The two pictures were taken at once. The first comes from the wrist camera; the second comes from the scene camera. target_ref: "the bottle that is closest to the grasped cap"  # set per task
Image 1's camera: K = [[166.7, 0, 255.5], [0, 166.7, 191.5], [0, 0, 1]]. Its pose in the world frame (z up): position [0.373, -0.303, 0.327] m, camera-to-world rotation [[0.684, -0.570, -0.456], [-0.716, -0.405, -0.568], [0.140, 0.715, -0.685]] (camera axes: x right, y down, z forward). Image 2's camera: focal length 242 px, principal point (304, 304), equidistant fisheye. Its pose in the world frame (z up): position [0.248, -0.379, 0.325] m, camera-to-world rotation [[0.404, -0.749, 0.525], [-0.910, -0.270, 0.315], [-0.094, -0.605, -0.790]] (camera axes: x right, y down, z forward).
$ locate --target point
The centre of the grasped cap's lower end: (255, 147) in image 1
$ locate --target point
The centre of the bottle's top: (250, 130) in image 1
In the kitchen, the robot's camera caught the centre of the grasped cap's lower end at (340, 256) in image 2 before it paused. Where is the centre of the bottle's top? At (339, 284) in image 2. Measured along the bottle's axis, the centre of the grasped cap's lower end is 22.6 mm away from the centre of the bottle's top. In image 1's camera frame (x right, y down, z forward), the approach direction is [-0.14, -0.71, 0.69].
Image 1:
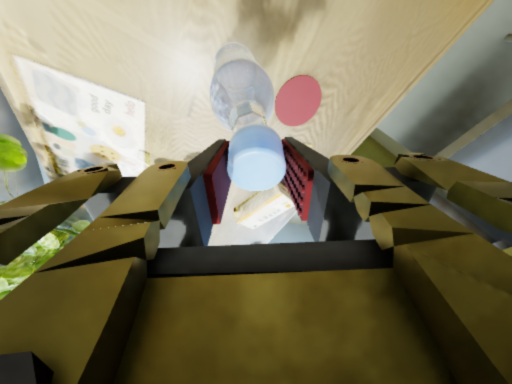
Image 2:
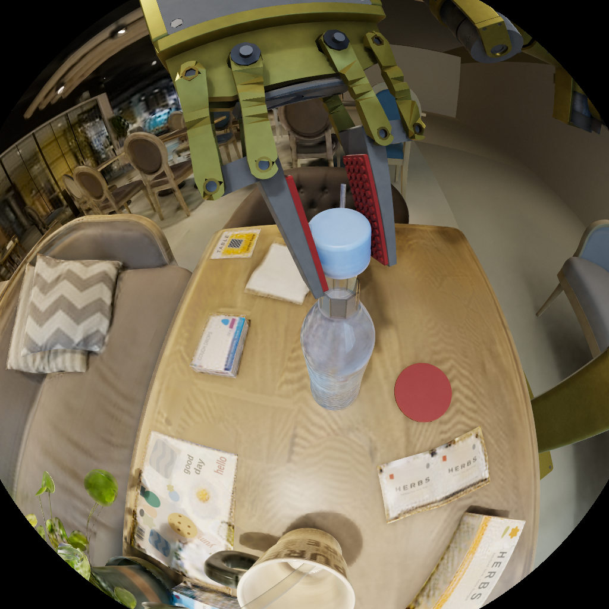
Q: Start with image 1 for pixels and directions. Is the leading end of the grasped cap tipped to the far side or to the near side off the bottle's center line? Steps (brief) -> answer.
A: If it were straight, the grasped cap would be seen about 32° from end-on
It's seen about 36° from end-on
Its back end leans 36 - 32 = 4° to the far side, so its leading end points to the near side
So: Near side
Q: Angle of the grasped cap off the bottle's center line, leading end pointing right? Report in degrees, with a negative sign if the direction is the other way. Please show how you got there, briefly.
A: Leading end at (255, 147)
20 mm back along its center line: (256, 170)
If it were straight, that would be at (260, 168)
The difference has a component of 4.4 px left
At about 1.89 px/mm, that's 4.4 / 1.89 = 2.3 mm
Its back end leans asin(2.3 / 20) = 7° that way, so its leading end points right
So: +7
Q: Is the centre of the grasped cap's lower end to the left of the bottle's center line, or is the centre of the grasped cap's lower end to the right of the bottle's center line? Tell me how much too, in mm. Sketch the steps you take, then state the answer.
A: Leading end at (255, 147), bottle at (250, 130)
Gap along the axis ≈ 22.6 mm
Pushed straight on, it lands at (251, 130)
Its miss has a component of 0.5 px right
Scale that way ≈ 1.43 px/mm
Offset = 0.5 / 1.43 = 0.3 mm
So: Right, 0.3 mm
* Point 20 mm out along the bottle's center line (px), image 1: (254, 145)
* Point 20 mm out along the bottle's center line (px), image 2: (340, 260)
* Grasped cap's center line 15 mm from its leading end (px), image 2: (339, 236)
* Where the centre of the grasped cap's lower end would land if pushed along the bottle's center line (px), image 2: (340, 284)
